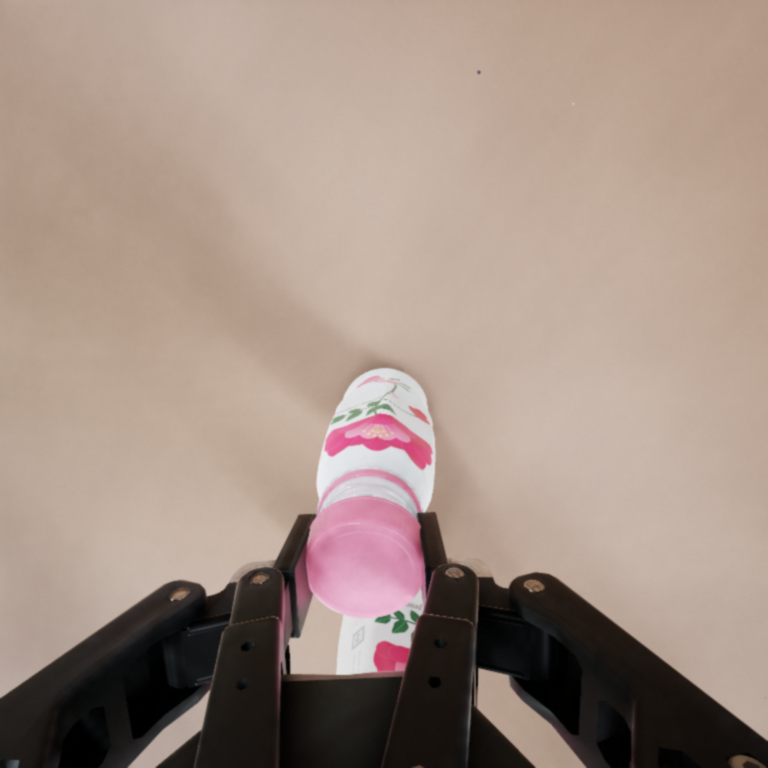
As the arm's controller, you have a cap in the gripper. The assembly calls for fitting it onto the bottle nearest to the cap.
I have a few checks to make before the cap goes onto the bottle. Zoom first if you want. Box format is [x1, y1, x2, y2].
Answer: [280, 430, 470, 620]
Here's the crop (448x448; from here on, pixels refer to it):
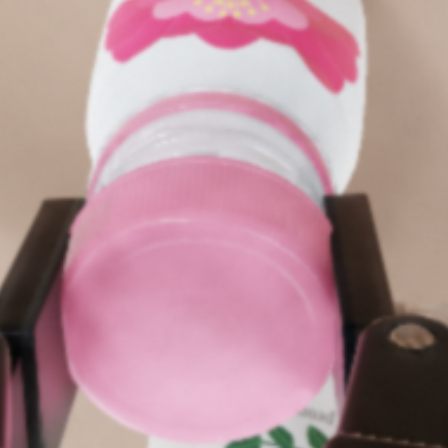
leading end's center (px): (202, 277)
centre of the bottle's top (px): (205, 257)
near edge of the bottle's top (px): (220, 149)
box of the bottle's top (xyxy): [89, 148, 320, 361]
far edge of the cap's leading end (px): (186, 387)
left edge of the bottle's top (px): (90, 240)
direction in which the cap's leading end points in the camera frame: [0.01, -0.32, 0.95]
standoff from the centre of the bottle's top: 5.4 mm
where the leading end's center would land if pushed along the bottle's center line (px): (205, 257)
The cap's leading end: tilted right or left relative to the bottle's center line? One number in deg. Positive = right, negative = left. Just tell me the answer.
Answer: -3
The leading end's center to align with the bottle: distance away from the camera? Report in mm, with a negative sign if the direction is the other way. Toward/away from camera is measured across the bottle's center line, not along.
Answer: 0.0
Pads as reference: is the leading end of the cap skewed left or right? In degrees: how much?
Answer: 0°
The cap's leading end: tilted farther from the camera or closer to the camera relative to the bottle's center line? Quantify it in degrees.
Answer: closer, 8°
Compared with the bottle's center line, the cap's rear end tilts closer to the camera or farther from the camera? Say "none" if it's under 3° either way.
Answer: farther
